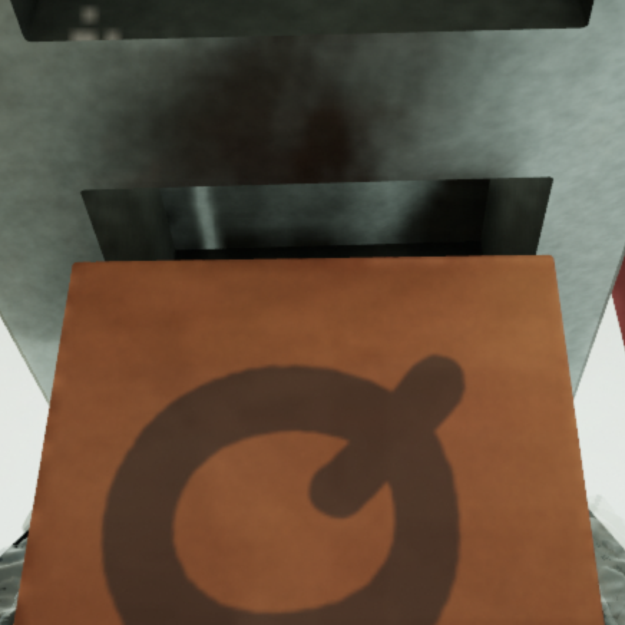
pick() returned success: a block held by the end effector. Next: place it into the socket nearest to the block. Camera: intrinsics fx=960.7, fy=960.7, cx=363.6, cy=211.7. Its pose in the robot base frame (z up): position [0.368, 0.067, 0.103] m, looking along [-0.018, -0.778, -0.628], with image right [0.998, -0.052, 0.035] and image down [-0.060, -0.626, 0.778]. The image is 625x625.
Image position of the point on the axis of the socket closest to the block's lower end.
[325, 352]
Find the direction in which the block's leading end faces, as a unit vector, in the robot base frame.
[0.02, 0.12, -0.99]
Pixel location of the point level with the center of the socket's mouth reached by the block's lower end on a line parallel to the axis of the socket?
[323, 309]
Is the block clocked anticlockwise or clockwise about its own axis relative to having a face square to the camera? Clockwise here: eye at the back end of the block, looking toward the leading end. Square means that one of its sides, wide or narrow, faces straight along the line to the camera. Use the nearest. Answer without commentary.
anticlockwise
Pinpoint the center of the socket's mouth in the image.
[325, 311]
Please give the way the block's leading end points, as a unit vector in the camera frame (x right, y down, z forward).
[-0.02, -0.85, 0.53]
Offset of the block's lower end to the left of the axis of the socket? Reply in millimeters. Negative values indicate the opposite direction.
0.3
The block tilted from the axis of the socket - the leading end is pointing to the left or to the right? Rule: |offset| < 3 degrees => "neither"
neither
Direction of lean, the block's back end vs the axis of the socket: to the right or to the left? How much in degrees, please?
1 degree left
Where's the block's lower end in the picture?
[323, 351]
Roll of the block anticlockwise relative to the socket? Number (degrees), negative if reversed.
1
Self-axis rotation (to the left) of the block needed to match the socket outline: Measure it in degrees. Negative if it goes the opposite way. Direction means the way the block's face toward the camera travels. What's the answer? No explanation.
-1
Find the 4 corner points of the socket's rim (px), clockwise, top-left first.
[78, 190], [554, 176], [502, 398], [158, 409]
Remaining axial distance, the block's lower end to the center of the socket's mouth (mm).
6.2 mm
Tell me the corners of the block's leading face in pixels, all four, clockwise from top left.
[71, 260], [553, 249], [502, 415], [161, 423]
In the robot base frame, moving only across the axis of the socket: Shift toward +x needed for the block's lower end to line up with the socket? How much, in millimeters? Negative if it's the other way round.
0.2
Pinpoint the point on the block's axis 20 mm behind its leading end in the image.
[323, 512]
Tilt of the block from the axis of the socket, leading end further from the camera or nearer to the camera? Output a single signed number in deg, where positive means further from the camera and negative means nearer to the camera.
-7
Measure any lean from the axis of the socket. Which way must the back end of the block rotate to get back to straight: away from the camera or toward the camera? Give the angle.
Toward the camera, 7°
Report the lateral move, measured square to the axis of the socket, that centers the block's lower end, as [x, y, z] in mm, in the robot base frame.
[0.2, -0.4, 0.0]
